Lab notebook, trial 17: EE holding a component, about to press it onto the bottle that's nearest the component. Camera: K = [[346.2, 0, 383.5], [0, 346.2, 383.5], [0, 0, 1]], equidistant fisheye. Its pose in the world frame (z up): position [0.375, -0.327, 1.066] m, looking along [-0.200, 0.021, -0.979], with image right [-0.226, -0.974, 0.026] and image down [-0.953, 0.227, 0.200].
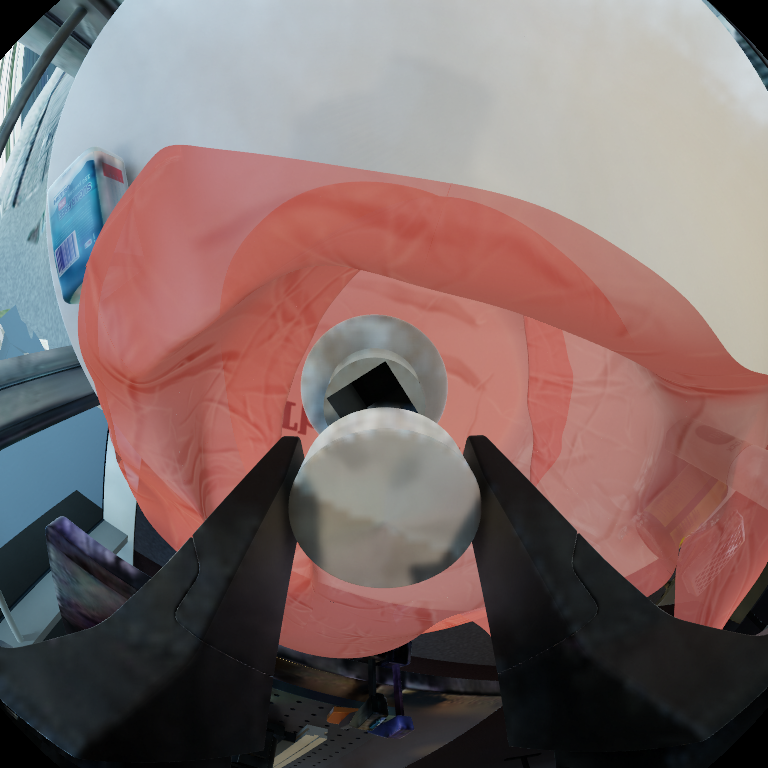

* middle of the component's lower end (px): [384, 487]
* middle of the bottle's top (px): [374, 408]
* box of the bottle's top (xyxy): [323, 357, 424, 455]
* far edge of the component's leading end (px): [386, 551]
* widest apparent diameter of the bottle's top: 102 px
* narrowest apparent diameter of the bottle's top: 97 px
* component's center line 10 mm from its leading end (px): [385, 509]
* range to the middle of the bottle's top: 10.5 cm
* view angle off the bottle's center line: 15.6 degrees
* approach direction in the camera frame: [-0.03, -0.20, 0.98]
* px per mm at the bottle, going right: 3.3
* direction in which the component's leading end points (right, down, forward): [-0.02, -0.20, 0.98]
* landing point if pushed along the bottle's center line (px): [381, 444]

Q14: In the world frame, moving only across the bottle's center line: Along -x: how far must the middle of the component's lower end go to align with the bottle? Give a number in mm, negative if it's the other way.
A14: -11.8

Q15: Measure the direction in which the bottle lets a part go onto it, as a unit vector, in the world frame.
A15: [0.00, 0.00, -1.00]

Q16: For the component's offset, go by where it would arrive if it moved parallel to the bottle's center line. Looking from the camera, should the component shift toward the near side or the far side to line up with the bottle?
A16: Near side

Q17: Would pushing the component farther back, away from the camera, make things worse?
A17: Yes

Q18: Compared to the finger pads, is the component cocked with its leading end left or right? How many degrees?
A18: 0.2 degrees left

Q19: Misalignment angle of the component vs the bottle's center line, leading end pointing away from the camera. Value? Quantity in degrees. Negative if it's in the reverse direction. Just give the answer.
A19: 0.0

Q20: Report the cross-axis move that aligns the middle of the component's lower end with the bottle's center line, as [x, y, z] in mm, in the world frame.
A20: [11.8, -0.4, 0.0]

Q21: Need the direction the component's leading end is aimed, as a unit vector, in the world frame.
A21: [0.00, -0.01, -1.00]
